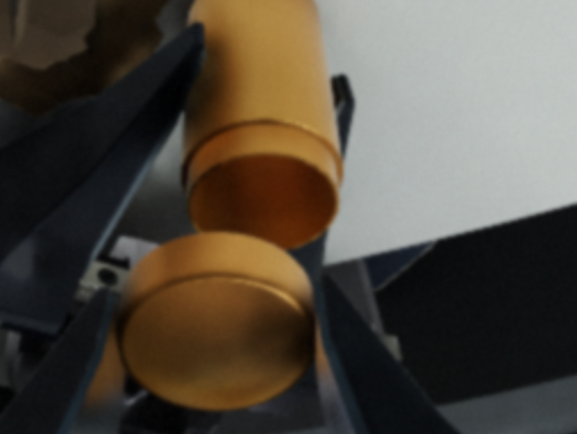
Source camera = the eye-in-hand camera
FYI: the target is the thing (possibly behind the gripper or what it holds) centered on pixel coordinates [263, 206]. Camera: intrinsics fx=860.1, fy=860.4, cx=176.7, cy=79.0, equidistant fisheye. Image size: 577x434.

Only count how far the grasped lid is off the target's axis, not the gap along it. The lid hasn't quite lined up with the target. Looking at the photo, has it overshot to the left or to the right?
It has overshot to the left.

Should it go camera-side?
No.

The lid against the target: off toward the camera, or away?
toward the camera

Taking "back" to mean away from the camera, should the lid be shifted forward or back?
back

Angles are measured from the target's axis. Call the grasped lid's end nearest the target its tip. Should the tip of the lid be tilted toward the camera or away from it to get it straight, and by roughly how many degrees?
Toward the camera, 12°
